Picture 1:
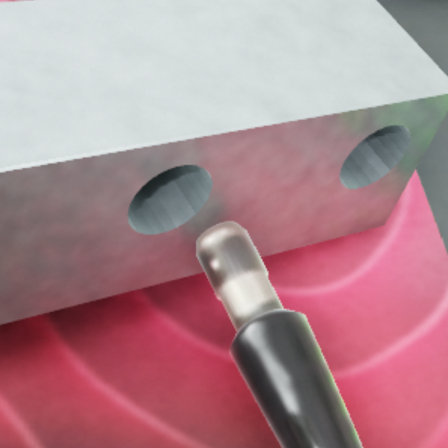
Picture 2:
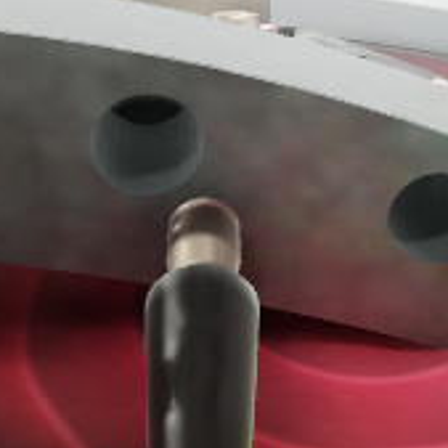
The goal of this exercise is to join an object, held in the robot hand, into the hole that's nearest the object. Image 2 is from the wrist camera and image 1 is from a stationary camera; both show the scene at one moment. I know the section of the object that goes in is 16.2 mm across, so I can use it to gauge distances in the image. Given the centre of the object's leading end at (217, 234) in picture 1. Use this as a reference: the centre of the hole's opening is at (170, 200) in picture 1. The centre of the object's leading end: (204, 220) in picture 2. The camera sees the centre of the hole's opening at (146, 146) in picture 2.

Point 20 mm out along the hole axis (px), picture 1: (221, 279)
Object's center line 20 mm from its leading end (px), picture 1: (258, 319)
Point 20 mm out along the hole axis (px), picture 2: (146, 193)
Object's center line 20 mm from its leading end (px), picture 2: (201, 293)
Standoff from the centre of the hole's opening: 3 mm
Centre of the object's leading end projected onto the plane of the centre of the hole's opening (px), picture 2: (203, 213)
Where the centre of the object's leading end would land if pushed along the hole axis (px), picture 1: (211, 225)

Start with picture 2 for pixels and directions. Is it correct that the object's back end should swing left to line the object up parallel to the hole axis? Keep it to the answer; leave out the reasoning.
No

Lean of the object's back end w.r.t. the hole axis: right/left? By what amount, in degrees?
5° left

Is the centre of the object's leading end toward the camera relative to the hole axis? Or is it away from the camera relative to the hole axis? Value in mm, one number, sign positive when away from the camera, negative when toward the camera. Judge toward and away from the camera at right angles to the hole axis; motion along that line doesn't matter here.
13

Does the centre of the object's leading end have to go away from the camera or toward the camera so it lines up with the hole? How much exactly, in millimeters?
13 mm toward

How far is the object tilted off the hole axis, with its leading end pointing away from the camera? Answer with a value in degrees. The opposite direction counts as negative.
-8

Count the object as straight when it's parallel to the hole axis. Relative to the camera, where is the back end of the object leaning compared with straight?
Away from the camera

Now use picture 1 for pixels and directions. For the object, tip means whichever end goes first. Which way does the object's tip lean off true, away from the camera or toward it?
Toward

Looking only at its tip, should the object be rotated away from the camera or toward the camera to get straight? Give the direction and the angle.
Away from the camera, 6°
